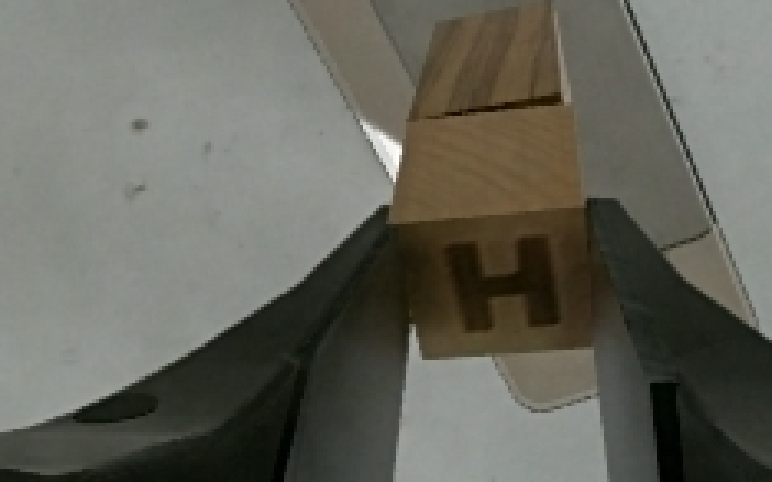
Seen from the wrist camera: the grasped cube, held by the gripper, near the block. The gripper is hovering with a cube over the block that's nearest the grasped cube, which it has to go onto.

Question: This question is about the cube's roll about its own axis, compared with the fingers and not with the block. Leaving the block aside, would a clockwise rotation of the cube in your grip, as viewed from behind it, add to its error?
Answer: No
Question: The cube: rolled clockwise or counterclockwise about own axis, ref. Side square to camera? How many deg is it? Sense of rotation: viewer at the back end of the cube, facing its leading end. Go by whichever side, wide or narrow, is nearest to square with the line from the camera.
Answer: counterclockwise, 9°
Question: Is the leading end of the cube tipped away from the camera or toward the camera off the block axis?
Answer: toward
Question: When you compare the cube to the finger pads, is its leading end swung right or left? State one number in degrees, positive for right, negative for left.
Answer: 0
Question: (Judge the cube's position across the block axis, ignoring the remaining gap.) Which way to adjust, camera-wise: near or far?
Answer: Far.
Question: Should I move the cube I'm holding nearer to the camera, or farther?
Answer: I should move it farther.
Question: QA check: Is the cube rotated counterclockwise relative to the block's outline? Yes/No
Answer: No
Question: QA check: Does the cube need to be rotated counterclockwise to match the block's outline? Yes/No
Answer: Yes
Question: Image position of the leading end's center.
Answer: (500, 179)
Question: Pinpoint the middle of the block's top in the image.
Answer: (499, 176)
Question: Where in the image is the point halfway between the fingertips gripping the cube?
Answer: (495, 190)
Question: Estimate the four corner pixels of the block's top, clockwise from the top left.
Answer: (405, 120), (562, 91), (589, 229), (441, 252)
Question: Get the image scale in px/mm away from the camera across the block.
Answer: 4.7
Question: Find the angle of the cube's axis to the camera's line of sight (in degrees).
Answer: 36°
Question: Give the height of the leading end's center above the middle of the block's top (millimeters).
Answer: 4.2 mm
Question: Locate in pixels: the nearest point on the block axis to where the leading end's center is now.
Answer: (498, 186)
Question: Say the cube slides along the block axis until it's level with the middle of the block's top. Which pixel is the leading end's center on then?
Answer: (500, 168)
